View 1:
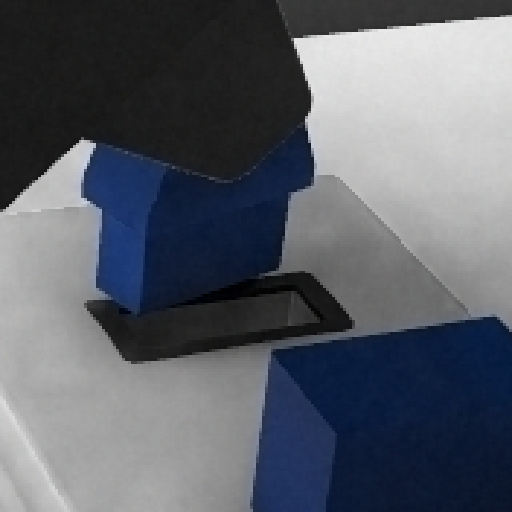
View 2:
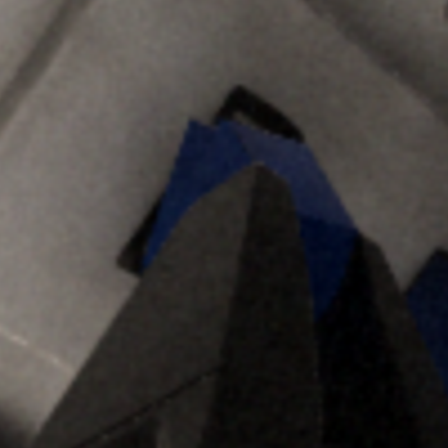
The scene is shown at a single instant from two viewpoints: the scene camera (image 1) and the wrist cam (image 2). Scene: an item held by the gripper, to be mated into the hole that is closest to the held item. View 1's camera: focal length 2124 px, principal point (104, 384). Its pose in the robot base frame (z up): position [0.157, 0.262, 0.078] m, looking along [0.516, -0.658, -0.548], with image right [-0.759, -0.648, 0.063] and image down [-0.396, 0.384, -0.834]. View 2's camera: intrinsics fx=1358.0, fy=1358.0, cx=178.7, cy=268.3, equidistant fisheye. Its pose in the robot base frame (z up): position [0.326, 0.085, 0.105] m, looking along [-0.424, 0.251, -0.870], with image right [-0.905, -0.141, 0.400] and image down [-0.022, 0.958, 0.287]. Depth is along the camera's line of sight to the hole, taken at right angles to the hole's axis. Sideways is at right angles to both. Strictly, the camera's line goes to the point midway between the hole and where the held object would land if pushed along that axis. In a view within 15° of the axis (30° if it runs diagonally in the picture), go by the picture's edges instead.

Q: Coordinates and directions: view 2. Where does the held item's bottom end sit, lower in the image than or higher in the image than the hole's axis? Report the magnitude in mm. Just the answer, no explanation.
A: Lower, 2.0 mm

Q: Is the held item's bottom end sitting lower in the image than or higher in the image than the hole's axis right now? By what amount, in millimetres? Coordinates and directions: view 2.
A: Lower, 2.0 mm

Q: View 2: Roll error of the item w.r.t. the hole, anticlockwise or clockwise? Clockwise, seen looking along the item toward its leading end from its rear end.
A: Anticlockwise

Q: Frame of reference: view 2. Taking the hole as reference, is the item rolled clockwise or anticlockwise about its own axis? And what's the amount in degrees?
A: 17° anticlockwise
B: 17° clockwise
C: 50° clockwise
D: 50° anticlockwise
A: A

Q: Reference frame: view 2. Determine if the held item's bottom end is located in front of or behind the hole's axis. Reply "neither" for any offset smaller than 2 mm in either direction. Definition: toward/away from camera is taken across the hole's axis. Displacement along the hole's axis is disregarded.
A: In front

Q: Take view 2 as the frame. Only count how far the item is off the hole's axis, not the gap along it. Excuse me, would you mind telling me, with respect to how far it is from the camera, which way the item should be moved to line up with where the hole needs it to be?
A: Farther from the camera
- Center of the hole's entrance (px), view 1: (221, 314)
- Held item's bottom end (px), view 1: (189, 277)
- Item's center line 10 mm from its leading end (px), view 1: (199, 186)
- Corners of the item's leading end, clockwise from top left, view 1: (94, 286), (236, 239), (280, 268), (138, 317)
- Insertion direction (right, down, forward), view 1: [-0.06, 0.83, 0.55]
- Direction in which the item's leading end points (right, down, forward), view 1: [-0.08, 0.84, 0.54]
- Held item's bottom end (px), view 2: (190, 204)
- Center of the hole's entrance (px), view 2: (213, 197)
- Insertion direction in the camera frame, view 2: [-0.40, -0.29, 0.87]
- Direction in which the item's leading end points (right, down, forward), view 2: [-0.40, -0.27, 0.87]
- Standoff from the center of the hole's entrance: 2.7 mm
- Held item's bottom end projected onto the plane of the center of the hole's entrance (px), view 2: (180, 198)
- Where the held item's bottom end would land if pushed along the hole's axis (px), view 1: (186, 300)
